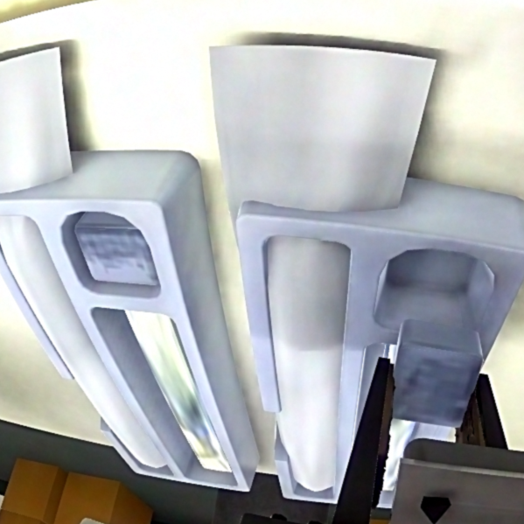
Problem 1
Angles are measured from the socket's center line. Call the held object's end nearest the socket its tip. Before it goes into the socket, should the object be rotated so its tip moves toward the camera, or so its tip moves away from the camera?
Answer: It should be rotated so its tip moves toward the camera.

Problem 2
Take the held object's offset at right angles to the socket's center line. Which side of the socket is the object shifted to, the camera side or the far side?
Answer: The far side, 22.6 mm.

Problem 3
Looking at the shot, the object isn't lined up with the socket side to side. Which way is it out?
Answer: Left

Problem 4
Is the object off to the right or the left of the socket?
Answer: It's off to the left.
